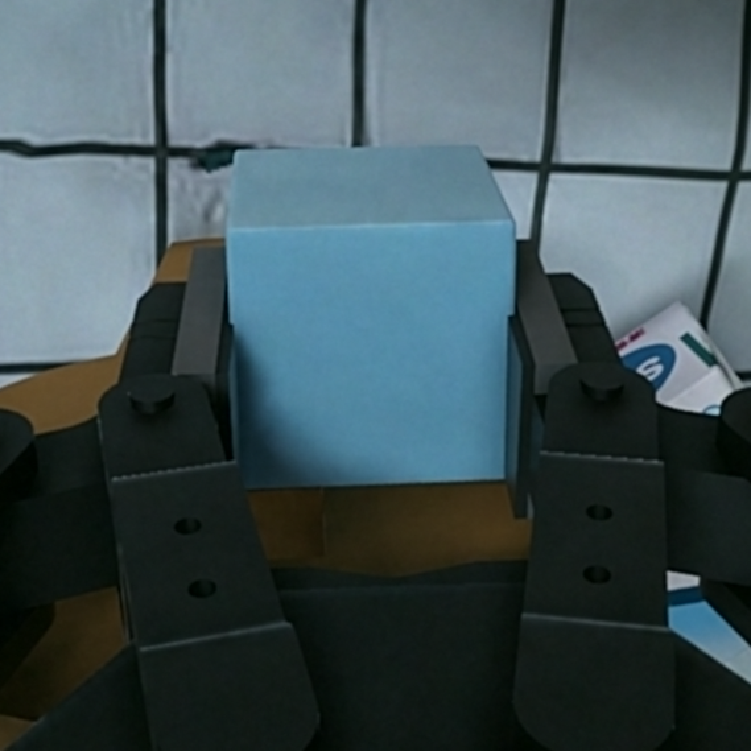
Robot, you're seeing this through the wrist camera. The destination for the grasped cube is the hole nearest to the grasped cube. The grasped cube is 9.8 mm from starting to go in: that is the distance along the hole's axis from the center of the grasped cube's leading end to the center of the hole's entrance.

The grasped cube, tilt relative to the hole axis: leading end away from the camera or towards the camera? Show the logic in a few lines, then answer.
If it were straight, the grasped cube would be seen about 61° from end-on
It's seen about 64° from end-on
Its back end leans 64 - 61 = 3° away from the camera, so its leading end points towards the camera
So: Towards
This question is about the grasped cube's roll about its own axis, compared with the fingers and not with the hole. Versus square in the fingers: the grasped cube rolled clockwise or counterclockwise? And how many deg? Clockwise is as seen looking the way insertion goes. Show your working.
Across its leading end, its midline runs from [241, 428] to [491, 419]
Square in the fingers, that would run from [241, 427] to [492, 420]
So it's rolled about 1° counterclockwise
So: 1° counterclockwise
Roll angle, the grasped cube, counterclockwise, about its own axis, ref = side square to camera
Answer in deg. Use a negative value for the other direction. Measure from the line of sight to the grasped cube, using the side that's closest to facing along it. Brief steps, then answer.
Across its leading end, its midline runs from [241, 428] to [491, 419]
Square to the camera, that would run from [241, 425] to [492, 422]
So it's rolled about 3° counterclockwise
So: +3
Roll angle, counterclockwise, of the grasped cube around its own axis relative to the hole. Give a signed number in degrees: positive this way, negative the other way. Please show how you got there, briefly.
Across its leading end, its midline runs from [241, 428] to [491, 419]
Matched to the hole, that would run from [241, 429] to [491, 419]
So it's rolled about 0°
So: 0
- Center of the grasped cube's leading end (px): [367, 424]
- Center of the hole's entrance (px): [194, 489]
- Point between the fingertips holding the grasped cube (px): [365, 323]
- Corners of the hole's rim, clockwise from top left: [81, 432], [318, 420], [326, 556], [46, 572]
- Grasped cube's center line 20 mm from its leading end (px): [365, 290]
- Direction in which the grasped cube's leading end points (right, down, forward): [0.00, 0.94, 0.34]
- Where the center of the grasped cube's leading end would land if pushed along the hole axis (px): [368, 484]
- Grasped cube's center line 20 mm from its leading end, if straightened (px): [363, 292]
